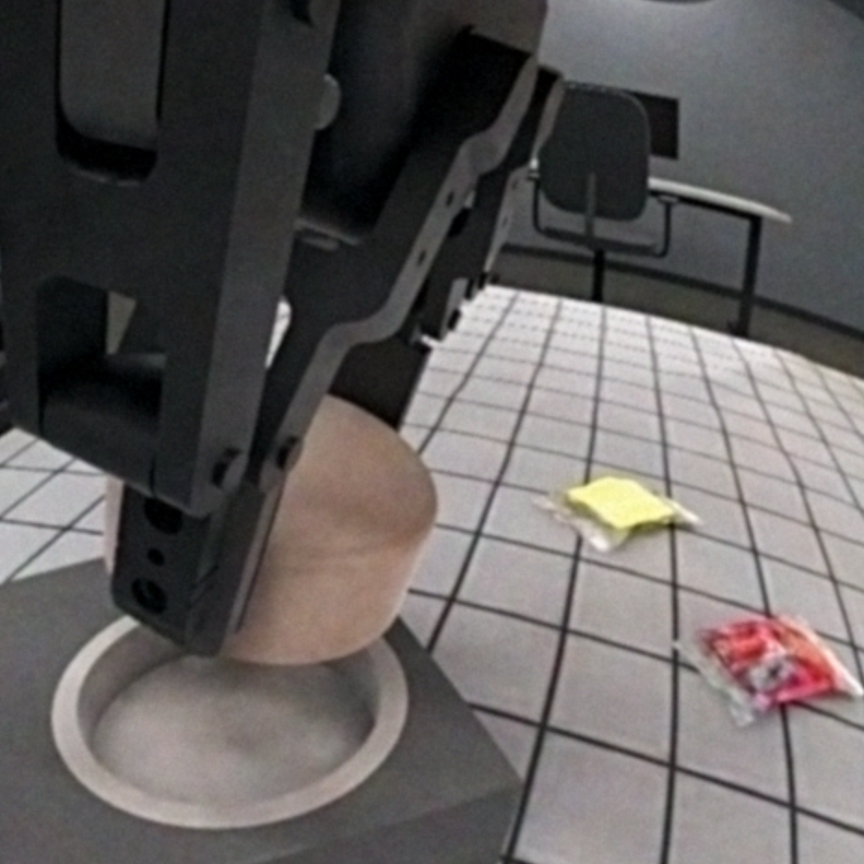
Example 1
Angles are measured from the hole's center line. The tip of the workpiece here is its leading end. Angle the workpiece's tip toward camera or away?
toward
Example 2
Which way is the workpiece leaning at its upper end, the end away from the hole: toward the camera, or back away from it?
Toward the camera
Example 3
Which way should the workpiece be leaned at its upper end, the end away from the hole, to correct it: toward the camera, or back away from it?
Back away from it
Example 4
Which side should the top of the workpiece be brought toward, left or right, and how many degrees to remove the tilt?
Left, 13°
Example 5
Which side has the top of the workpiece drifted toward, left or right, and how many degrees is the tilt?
Right, 13°
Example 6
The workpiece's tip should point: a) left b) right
b
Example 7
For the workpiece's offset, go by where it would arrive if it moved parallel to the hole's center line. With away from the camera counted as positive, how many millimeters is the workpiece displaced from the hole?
14 mm
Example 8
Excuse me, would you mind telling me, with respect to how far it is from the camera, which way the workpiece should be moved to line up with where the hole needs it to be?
Nearer the camera
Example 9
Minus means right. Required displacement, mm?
9 mm
